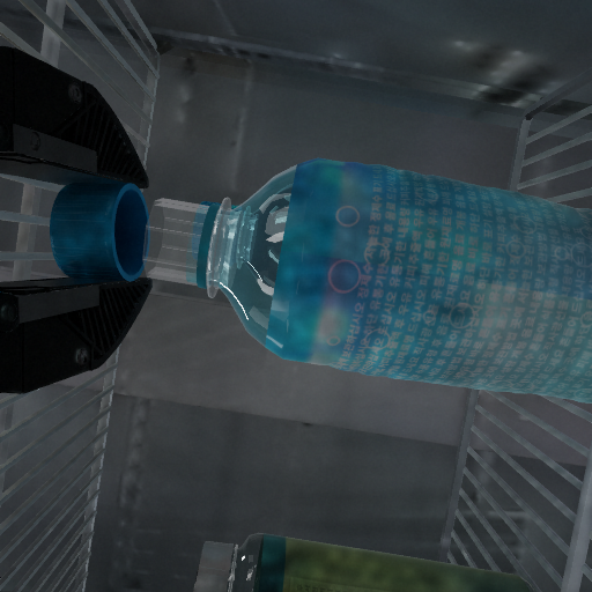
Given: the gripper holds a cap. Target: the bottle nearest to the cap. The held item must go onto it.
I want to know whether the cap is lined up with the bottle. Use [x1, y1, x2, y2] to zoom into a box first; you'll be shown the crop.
[50, 140, 210, 300]
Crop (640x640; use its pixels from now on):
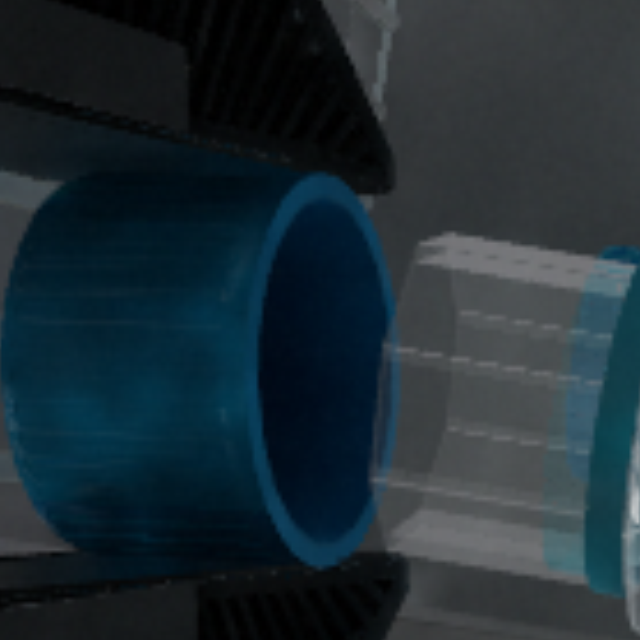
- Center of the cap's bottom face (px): (331, 373)
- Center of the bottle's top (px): (417, 390)
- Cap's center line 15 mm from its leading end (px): (152, 368)
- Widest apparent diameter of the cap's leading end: 396 px
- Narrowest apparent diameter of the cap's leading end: 151 px
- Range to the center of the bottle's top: 17.9 cm
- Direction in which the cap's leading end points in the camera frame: [1.00, 0.03, -0.08]

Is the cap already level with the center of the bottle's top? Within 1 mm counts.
No
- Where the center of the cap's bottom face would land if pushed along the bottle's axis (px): (427, 389)

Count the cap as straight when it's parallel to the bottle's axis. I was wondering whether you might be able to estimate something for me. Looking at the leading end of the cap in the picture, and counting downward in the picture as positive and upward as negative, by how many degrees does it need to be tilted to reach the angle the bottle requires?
+8°

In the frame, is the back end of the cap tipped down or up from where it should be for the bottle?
down

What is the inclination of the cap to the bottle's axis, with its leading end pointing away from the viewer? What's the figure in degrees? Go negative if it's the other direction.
-6

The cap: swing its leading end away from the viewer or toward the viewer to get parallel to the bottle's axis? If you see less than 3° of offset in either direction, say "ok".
Away

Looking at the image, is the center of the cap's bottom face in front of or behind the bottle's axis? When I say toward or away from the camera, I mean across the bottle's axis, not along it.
Behind

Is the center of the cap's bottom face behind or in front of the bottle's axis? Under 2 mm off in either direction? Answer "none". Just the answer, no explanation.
Behind
